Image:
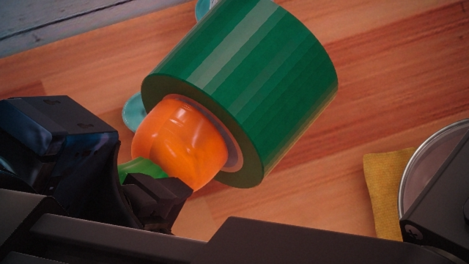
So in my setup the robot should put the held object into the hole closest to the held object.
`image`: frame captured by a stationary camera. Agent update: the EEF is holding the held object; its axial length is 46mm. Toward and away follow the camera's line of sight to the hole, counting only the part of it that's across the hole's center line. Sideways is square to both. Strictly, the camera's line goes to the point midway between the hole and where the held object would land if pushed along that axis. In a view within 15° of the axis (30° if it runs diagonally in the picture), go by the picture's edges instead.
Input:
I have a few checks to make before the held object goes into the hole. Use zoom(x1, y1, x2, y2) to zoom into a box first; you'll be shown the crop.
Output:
zoom(80, 50, 260, 230)
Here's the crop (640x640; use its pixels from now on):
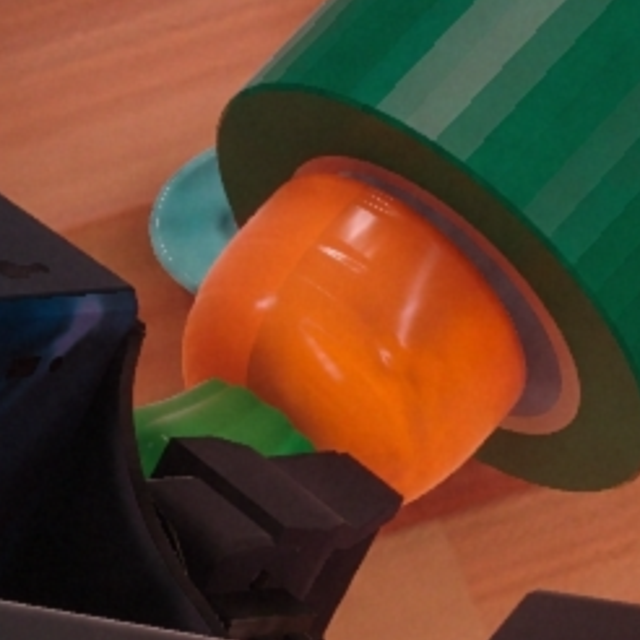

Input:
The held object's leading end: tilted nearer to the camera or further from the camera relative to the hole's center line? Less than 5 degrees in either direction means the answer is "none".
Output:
none

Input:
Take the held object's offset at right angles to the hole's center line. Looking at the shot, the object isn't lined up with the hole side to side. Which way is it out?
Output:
Left

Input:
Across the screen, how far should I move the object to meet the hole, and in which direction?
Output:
3 mm to the right
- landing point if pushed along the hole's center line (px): (405, 281)
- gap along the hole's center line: 1 mm

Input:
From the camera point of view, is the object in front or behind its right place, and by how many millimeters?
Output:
Behind, 2 mm

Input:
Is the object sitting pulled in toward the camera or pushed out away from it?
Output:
Pushed out away from the camera, 2 mm.

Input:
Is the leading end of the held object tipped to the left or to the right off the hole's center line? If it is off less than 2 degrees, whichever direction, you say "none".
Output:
none
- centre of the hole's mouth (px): (428, 294)
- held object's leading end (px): (398, 289)
